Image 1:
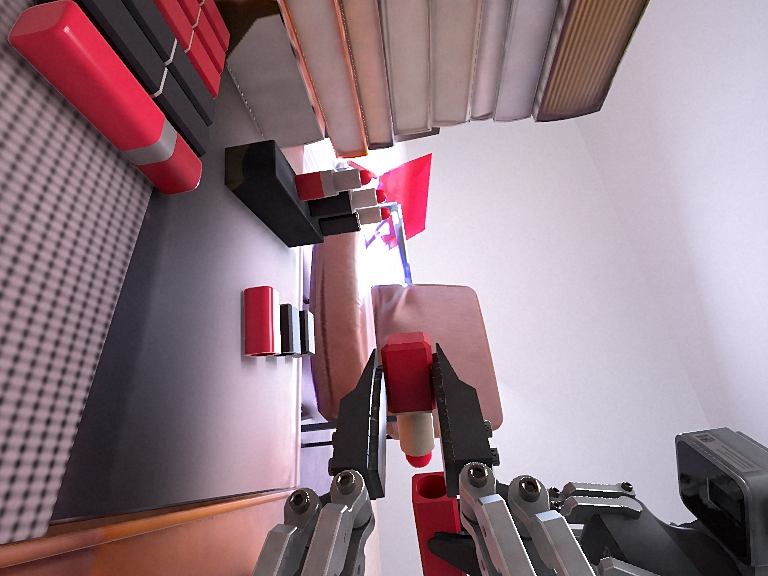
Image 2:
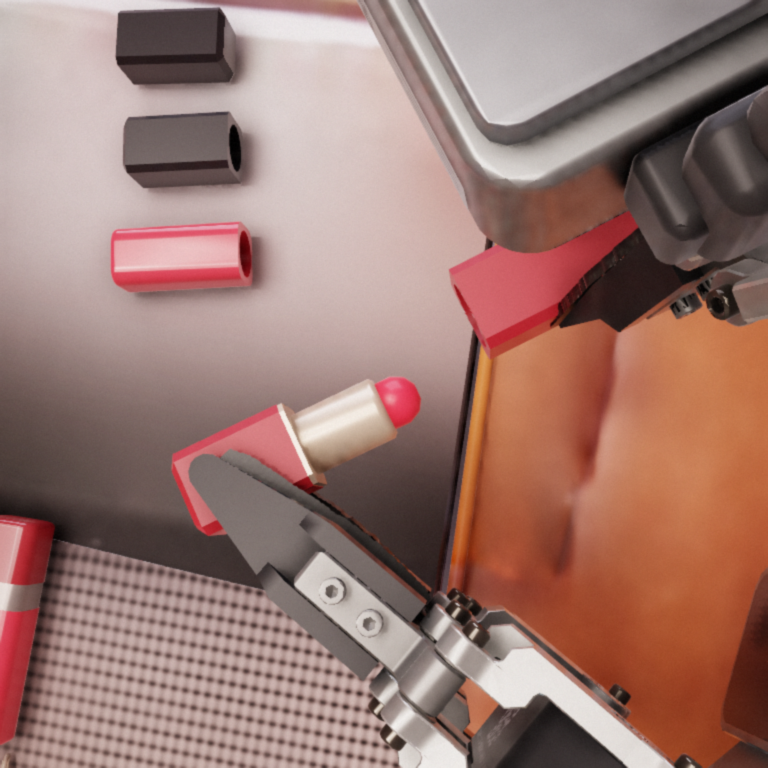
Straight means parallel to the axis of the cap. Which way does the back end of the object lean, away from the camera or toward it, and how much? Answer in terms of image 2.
Toward the camera, 1.5 degrees.

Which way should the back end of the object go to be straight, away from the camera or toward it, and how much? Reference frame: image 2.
Away from the camera, 1.5 degrees.

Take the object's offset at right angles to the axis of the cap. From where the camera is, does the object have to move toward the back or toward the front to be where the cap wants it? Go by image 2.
front

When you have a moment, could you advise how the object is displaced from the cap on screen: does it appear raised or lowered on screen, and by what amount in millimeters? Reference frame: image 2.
Lowered, 10.2 mm

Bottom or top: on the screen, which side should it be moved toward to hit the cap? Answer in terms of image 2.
top

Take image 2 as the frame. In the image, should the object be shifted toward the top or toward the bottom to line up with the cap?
Toward the top
